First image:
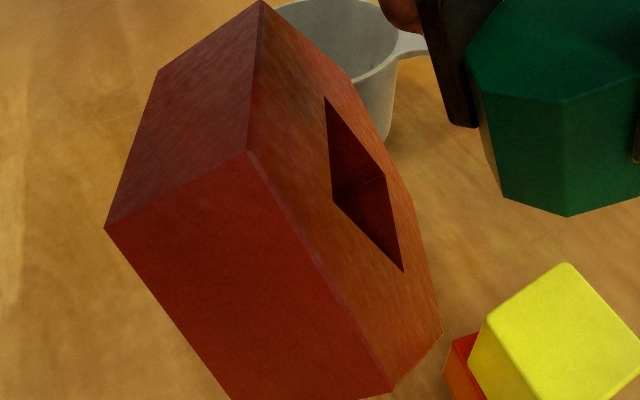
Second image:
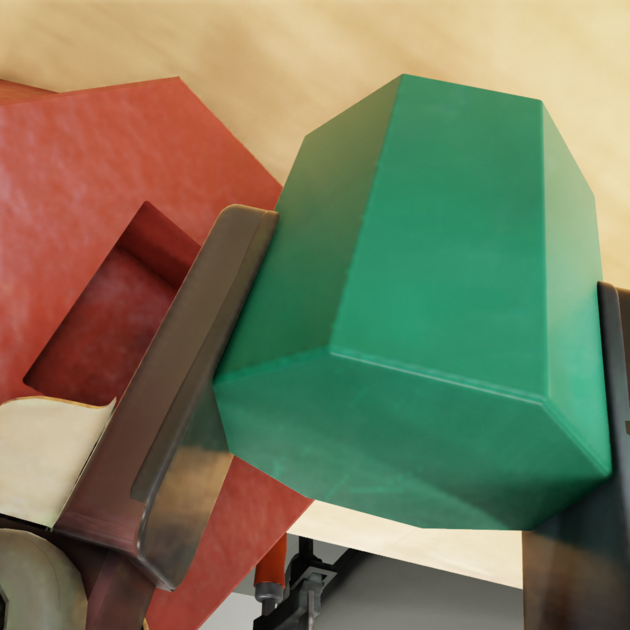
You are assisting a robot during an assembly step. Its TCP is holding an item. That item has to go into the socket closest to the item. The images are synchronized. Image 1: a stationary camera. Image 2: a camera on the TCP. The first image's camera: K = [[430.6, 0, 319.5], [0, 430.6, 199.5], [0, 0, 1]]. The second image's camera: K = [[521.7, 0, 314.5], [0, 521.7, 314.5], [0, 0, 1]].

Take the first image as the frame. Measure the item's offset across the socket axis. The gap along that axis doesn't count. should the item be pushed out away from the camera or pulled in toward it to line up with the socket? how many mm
pushed out away from the camera, 3 mm

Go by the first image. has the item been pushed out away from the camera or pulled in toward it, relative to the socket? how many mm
pulled in toward the camera, 3 mm

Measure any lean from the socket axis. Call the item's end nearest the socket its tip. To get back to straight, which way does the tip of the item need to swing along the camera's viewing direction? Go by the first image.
Away from the camera

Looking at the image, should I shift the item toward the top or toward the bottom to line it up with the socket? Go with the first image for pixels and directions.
Shift it toward the bottom of the image.

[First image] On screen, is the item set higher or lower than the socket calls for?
higher

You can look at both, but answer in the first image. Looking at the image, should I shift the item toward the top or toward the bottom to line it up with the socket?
Shift it toward the bottom of the image.

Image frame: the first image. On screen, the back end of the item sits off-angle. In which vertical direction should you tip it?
Up
